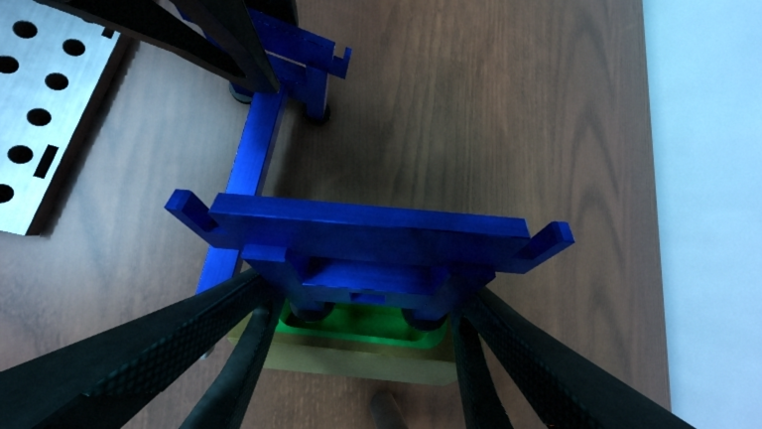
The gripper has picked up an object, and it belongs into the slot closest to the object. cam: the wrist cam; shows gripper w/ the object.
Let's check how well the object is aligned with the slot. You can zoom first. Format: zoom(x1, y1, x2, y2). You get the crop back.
zoom(220, 90, 540, 410)
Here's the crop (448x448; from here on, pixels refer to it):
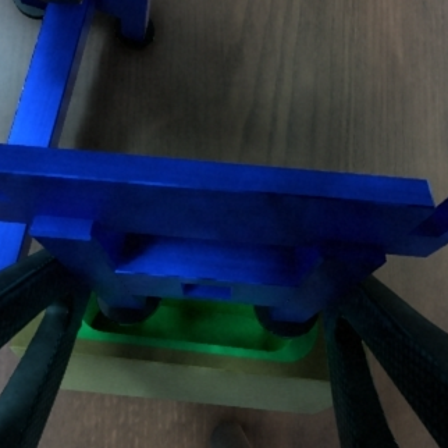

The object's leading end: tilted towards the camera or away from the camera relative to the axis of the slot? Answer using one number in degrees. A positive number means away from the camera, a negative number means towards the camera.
11.9

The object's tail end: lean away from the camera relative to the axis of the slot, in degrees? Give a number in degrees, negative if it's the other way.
-11.9

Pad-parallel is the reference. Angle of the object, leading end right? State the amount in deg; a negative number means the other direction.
0.3

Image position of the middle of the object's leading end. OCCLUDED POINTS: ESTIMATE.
(208, 297)

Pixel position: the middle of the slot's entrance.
(192, 304)

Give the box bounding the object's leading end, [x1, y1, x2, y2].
[99, 260, 316, 338]

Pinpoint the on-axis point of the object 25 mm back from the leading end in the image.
(208, 277)

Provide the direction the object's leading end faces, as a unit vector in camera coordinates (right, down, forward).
[-0.05, 0.53, 0.85]

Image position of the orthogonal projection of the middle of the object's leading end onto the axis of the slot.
(194, 296)

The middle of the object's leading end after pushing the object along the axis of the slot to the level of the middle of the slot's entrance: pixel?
(205, 305)
